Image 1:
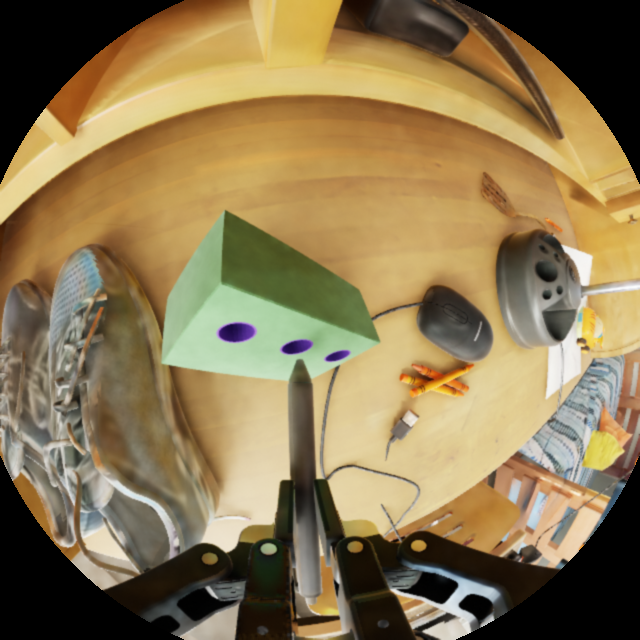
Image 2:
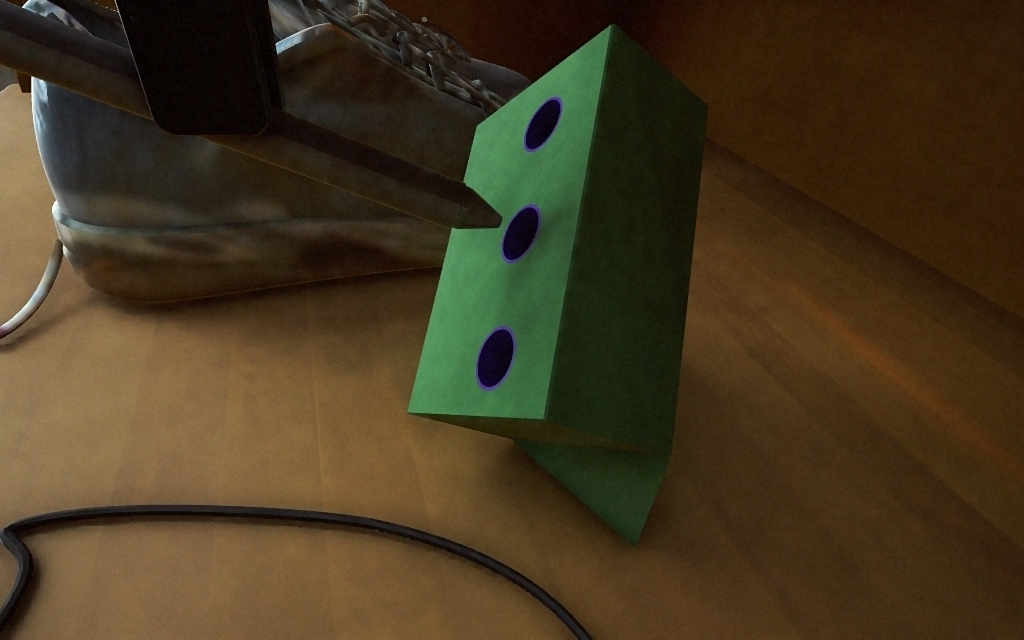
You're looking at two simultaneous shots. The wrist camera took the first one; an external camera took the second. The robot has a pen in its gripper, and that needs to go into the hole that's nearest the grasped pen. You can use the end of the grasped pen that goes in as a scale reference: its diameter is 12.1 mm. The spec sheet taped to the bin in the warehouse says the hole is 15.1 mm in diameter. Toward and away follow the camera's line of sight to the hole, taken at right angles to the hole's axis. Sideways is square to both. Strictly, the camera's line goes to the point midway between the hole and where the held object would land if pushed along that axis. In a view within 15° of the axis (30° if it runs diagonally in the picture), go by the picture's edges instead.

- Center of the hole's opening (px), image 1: (296,347)
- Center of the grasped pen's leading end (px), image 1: (299,358)
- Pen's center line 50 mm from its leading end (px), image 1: (302,462)
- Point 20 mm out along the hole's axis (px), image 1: (305,385)
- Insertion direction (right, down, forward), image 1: [-0.24, -0.84, 0.49]
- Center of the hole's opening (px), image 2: (520,233)
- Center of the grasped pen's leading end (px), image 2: (501,222)
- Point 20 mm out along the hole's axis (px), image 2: (457,201)
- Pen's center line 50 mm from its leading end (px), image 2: (305,148)
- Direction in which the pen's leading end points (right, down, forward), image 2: [0.91, 0.29, 0.31]
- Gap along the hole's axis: 0.0065 m
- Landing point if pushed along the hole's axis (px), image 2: (521,232)
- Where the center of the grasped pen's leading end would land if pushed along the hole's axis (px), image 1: (297,347)
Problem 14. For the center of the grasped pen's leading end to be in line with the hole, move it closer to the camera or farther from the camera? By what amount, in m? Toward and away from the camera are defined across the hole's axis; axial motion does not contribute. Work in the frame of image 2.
Farther, 0.0003 m
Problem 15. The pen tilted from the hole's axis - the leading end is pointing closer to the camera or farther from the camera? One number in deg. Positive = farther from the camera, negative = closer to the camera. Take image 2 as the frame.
-13
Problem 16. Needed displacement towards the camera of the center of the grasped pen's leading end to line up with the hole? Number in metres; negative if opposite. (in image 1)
-0.0003
